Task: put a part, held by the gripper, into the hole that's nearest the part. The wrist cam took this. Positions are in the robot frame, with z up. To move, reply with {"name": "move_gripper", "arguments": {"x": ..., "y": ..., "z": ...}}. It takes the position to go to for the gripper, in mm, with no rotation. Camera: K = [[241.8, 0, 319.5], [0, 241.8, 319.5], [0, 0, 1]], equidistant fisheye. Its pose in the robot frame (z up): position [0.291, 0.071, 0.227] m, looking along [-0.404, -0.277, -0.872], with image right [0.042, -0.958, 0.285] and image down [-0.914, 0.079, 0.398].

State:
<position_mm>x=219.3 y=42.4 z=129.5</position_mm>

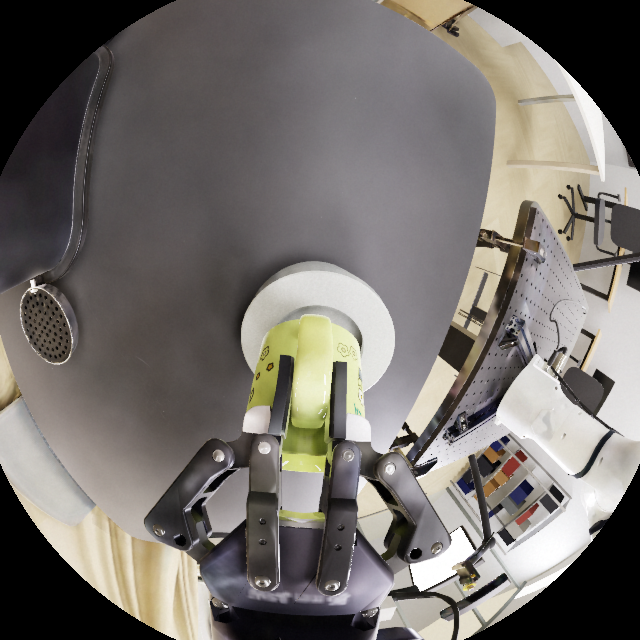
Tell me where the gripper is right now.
x=219.3 y=42.4 z=129.5
